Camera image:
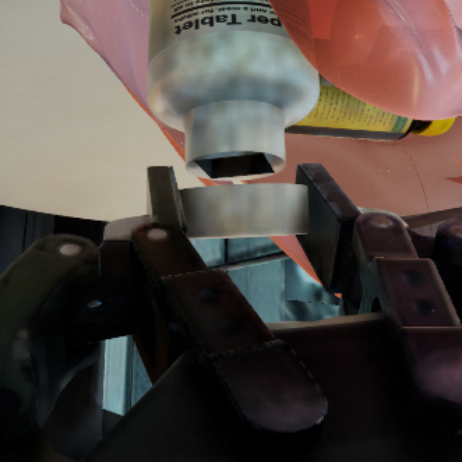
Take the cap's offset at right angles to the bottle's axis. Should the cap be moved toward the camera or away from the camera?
away from the camera
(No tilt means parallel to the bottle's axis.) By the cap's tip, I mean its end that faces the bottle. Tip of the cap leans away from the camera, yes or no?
No
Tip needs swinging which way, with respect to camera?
Away from the camera.
